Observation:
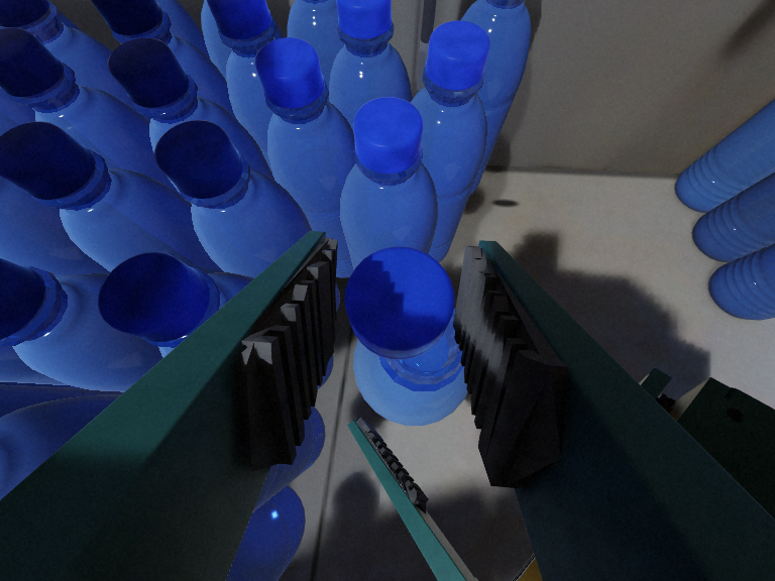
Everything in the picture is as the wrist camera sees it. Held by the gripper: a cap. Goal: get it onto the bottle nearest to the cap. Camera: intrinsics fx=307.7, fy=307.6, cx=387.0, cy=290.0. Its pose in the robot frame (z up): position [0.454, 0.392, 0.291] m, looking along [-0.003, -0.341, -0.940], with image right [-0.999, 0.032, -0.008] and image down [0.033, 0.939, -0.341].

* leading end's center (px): (398, 309)
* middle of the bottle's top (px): (427, 334)
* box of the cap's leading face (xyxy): [349, 264, 448, 359]
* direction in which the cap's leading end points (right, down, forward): [0.01, 0.35, 0.94]
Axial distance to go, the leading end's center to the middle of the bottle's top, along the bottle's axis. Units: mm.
Unclear when looking along the axis: roughly 0 to 6 mm. A look from the side would settle it.
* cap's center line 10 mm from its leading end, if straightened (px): (399, 298)
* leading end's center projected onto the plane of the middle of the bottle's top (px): (398, 312)
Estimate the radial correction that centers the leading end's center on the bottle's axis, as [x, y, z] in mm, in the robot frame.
[-8.3, 7.0, 0.0]
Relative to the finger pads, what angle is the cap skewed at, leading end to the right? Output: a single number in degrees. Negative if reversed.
0.7
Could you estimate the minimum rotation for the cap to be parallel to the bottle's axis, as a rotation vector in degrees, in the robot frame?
[-1, 0, 0]
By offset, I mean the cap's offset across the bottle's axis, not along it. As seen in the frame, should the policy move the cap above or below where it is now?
Below
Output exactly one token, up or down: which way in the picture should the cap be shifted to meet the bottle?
down
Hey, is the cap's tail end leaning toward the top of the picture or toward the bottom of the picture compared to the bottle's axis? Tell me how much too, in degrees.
up, 0.6 deg
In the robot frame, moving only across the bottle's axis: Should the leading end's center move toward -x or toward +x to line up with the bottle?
-x
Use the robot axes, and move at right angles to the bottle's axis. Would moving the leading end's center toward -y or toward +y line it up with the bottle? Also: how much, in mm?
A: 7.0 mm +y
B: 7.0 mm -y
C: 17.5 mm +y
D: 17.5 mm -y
A
